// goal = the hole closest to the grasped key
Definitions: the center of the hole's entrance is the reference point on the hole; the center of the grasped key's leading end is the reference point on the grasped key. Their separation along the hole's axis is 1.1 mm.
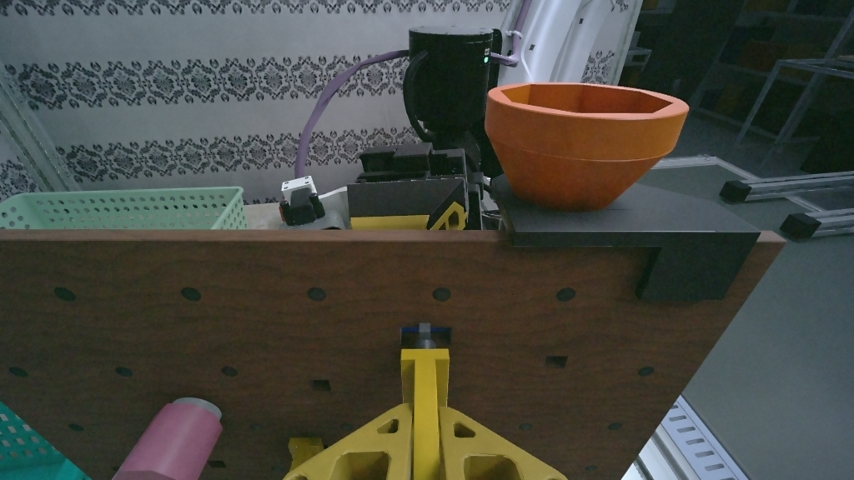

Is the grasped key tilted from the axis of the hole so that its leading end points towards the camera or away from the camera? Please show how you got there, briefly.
Leading end at (424, 339)
30 mm back along its center line: (425, 420)
If it were straight, that would be at (424, 423)
The difference has a component of 2.7 px towards the camera
At about 1.93 px/mm, that's 2.7 / 1.93 = 1.4 mm
Its back end leans asin(1.4 / 30) = 3° that way, so its leading end points away from the camera
Answer: Away
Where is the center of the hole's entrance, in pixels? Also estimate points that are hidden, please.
(425, 336)
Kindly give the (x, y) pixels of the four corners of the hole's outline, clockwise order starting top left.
(400, 327), (451, 327), (450, 344), (400, 344)
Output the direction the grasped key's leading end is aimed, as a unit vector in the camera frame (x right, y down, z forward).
[-0.02, -0.52, 0.85]
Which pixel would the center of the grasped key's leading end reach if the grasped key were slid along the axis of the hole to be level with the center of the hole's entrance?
(424, 336)
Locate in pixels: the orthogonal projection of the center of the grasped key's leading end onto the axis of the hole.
(425, 338)
